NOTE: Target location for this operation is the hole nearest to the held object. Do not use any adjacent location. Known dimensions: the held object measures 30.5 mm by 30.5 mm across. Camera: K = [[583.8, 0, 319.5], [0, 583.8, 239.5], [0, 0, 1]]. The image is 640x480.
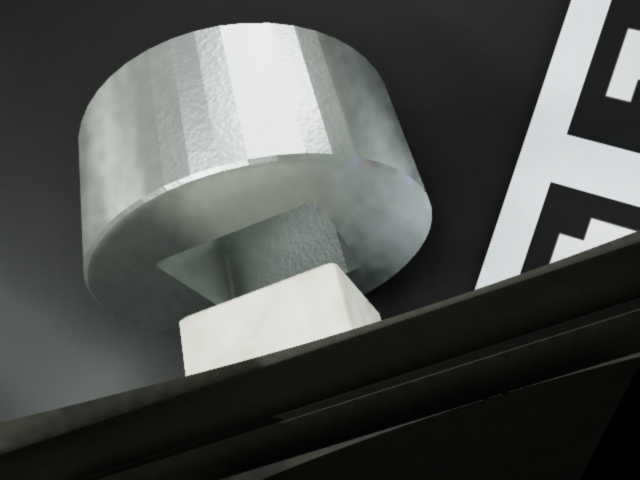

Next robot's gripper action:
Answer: Shift the held object 0.0017 m left and 0.0023 m away from the camera. Then slide it straight in.
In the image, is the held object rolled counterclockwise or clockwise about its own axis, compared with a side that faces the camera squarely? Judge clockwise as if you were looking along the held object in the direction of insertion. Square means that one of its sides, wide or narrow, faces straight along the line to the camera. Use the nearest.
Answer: Counterclockwise
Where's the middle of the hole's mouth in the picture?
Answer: x=267, y=265
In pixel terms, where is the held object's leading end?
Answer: x=287, y=314
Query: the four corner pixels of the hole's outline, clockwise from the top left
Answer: x=152, y=263, x=315, y=199, x=363, y=266, x=231, y=314
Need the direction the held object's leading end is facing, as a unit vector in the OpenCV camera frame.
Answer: [-0.22, -0.85, 0.48]
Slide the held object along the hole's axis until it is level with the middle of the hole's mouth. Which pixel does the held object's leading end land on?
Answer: x=274, y=258
